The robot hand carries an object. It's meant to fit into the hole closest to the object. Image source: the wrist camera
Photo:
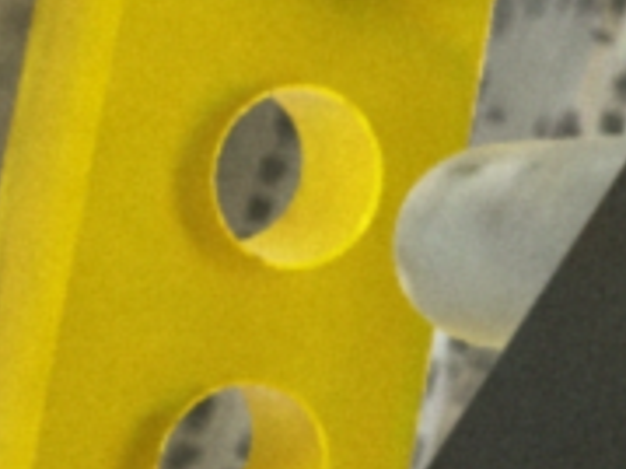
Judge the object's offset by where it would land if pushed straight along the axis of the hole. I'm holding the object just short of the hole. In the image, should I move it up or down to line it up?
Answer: up

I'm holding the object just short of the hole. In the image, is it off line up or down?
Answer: down

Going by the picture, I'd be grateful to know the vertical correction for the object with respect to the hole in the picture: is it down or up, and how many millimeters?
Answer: Up, 3 mm

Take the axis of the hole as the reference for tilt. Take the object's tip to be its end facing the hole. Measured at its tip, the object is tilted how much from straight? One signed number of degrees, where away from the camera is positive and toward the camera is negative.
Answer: -3°

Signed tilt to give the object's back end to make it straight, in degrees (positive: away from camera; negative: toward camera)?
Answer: -3°

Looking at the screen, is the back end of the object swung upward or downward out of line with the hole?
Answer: upward

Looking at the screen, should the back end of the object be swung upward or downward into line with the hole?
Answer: downward

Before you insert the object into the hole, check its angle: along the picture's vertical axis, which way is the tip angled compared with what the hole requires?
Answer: Down

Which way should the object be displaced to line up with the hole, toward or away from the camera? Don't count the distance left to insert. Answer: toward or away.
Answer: toward

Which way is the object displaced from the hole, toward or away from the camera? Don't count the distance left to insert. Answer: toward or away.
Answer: away

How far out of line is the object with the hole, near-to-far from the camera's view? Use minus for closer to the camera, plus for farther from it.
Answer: +2 mm
